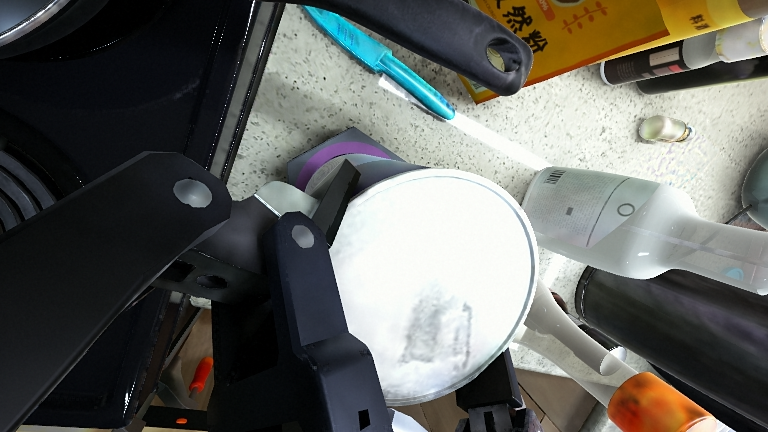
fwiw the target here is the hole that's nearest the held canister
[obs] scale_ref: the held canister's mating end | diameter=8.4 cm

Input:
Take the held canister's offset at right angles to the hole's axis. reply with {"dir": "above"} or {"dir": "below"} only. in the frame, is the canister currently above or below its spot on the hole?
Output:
{"dir": "above"}

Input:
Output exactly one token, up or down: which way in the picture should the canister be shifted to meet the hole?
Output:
down

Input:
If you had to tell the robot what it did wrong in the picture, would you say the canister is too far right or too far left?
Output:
I'd say it's too far left.

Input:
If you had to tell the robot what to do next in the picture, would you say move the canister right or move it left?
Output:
I'd say move it right.
